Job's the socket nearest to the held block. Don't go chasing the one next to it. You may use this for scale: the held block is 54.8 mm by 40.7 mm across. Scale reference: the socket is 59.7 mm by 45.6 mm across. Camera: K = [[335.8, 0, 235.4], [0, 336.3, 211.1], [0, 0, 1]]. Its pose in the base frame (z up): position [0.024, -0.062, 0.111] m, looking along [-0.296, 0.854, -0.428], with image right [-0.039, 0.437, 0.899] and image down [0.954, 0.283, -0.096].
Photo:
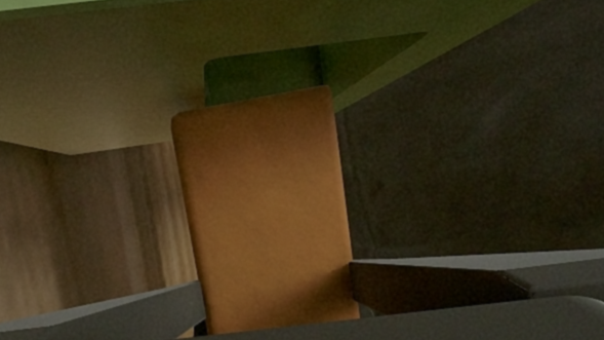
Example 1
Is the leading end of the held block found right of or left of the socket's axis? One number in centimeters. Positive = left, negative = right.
1.09
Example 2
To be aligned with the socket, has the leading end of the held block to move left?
No
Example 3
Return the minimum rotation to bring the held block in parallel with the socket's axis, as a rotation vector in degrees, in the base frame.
[0, 0, -1]
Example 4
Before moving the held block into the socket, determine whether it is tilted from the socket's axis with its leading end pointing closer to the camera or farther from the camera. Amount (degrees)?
1° closer
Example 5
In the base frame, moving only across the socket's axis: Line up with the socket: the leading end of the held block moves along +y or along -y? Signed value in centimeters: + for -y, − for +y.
0.72
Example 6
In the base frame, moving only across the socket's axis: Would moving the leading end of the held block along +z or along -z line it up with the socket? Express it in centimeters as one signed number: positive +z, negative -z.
1.39
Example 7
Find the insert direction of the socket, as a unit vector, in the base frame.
[-0.91, -0.42, 0.00]
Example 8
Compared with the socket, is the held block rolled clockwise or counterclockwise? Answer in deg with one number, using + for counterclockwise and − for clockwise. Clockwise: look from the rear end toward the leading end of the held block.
10
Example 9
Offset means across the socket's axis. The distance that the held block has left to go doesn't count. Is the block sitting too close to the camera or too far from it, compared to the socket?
Too far
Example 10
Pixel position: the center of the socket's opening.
[285, 88]
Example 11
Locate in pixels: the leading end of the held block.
[251, 113]
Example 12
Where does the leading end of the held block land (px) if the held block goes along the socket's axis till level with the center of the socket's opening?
[250, 104]
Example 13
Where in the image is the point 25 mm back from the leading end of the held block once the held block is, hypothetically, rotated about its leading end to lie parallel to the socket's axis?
[262, 191]
